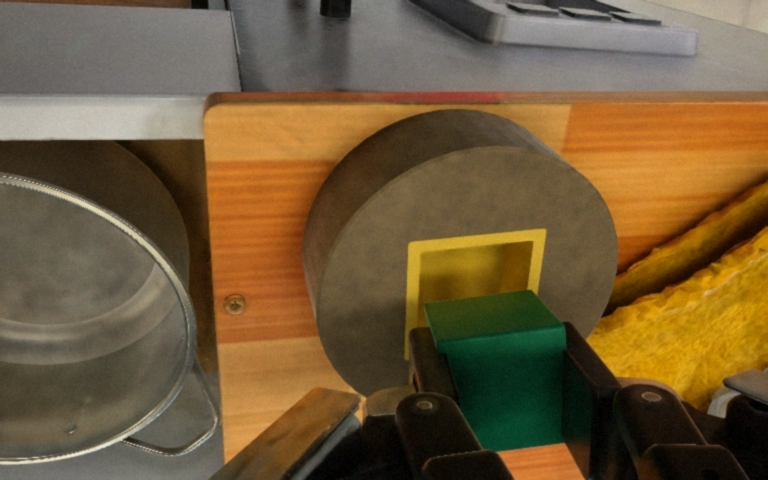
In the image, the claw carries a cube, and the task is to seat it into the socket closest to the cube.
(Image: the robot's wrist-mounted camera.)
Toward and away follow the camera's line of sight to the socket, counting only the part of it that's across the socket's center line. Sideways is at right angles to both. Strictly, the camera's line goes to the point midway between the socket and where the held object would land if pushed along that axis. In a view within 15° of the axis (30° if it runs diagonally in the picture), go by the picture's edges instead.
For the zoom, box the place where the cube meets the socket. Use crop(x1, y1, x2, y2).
crop(310, 180, 610, 480)
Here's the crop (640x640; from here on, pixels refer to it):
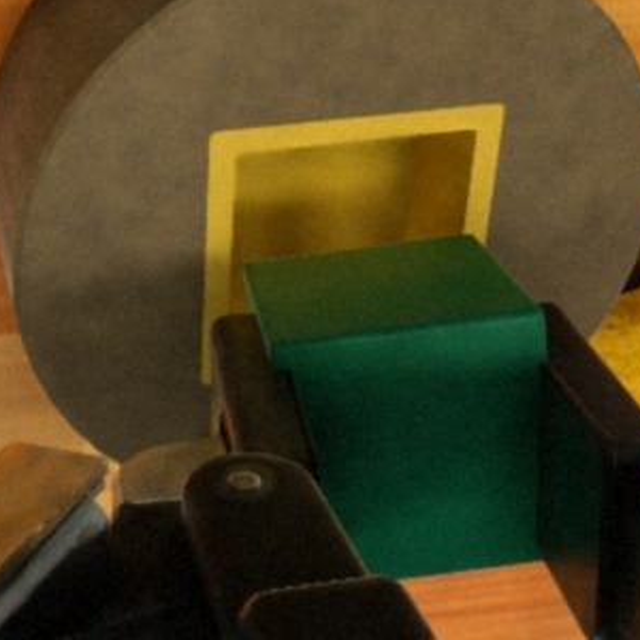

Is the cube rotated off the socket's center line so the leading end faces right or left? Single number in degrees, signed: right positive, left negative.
1

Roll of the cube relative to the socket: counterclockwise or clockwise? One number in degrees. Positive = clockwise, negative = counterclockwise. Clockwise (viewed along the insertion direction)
-5

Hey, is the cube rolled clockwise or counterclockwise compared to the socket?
counterclockwise

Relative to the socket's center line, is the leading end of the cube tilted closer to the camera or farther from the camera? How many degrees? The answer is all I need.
19 degrees farther

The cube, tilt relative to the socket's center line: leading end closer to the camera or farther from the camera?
farther

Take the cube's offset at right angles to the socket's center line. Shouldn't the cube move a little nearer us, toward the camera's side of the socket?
Yes

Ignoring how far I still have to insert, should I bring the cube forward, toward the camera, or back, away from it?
I should bring it forward.

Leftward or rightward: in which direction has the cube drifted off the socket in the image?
Leftward
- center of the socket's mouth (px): (348, 248)
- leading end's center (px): (368, 356)
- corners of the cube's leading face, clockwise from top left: (241, 261), (473, 231), (490, 447), (265, 476)
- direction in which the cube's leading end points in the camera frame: [-0.04, -0.21, 0.98]
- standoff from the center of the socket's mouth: 9.8 mm
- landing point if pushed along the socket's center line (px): (342, 311)
